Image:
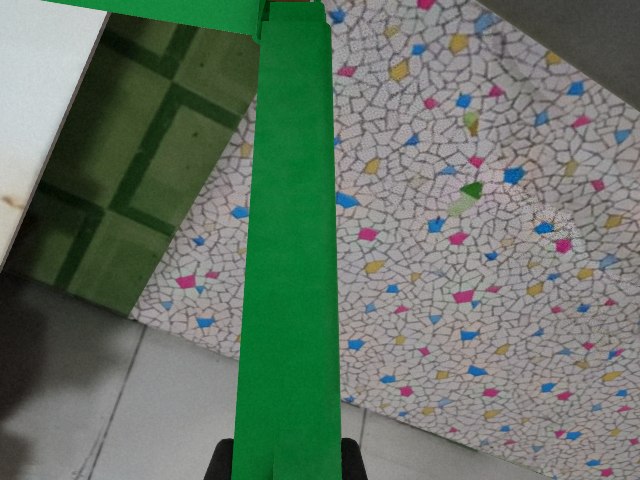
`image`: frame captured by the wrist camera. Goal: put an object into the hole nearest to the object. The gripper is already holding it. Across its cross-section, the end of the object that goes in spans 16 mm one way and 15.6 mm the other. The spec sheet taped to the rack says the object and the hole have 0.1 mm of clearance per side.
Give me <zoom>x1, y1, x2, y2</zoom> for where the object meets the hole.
<zoom>180, 0, 360, 180</zoom>
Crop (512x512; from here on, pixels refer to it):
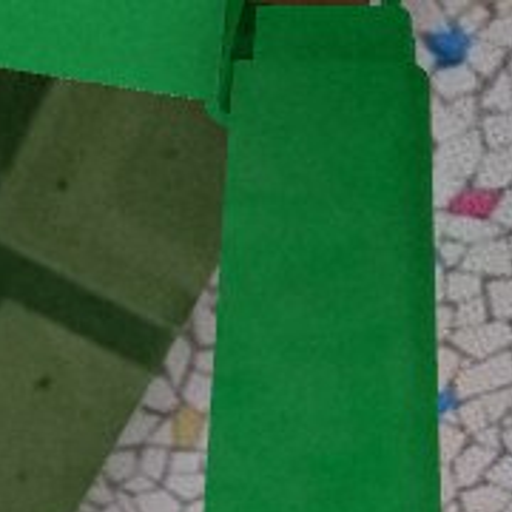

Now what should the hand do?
Tilt the object's back end 5.5° left and 13.1° toward the camera, pivoting on its leading end. Roll it 8.3° clockwise, as seen from its back end. Shift the object 0.4 cm left. Then push it straight in.

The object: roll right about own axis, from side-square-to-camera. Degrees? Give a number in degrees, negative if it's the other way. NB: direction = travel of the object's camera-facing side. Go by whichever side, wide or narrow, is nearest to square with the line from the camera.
-2.1
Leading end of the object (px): (335, 69)
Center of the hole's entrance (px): (300, 53)
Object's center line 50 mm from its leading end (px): (329, 425)
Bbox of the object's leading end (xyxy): [256, 4, 412, 130]
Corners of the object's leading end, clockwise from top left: (256, 4), (412, 4), (410, 130), (264, 130)
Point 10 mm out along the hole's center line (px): (292, 93)
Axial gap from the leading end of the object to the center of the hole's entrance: 0.3 cm
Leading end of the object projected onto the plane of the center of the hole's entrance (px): (337, 57)
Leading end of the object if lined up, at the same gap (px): (298, 65)
